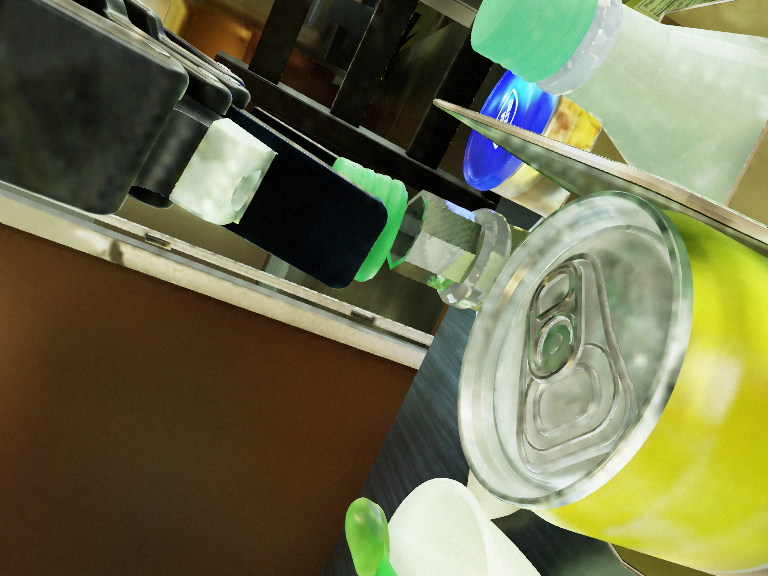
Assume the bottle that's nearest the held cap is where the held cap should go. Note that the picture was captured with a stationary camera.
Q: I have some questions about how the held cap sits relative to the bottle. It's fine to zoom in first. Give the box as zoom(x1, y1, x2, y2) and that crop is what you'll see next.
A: zoom(320, 160, 480, 320)
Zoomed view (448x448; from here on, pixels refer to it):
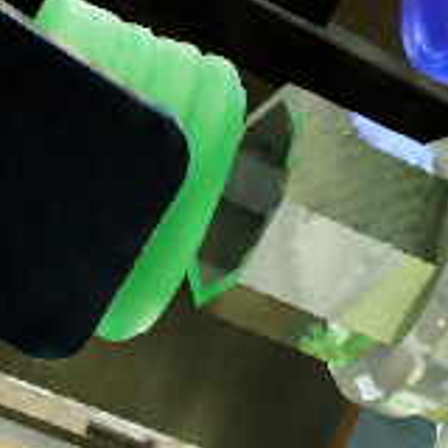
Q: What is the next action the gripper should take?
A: Tilt the held cap's rear end 6.3° nearer to the camera, pivoting on its leading end. Move the held cap 3.0 mm toward the top of the picture and 2.4 mm nearer to the camera. Then push it straight on.
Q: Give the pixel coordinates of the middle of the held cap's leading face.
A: (189, 209)
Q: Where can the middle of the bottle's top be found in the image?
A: (242, 195)
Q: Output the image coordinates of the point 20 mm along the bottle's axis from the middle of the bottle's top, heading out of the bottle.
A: (29, 100)
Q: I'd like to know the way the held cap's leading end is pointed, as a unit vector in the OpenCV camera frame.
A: [0.91, 0.36, 0.20]
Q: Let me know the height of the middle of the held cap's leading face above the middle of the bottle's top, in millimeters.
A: 3.2 mm
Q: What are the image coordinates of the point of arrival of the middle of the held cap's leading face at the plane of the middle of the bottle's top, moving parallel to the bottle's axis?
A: (221, 223)
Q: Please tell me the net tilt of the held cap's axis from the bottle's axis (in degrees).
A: 6.3°
